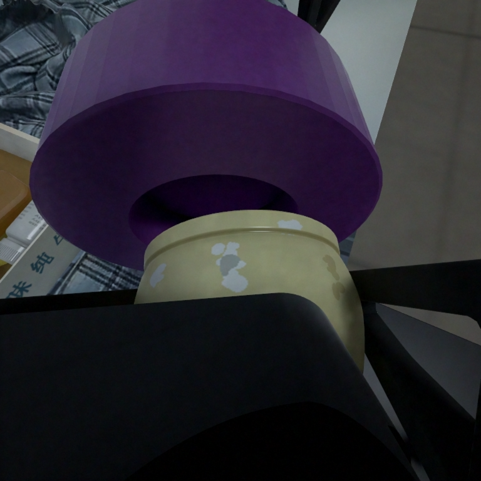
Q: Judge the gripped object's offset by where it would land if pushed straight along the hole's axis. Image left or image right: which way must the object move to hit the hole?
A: Image left
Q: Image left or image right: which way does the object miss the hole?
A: Image right
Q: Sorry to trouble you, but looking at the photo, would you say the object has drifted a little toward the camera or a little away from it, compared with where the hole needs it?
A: toward
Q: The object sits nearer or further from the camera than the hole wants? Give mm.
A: Nearer, 17.0 mm.
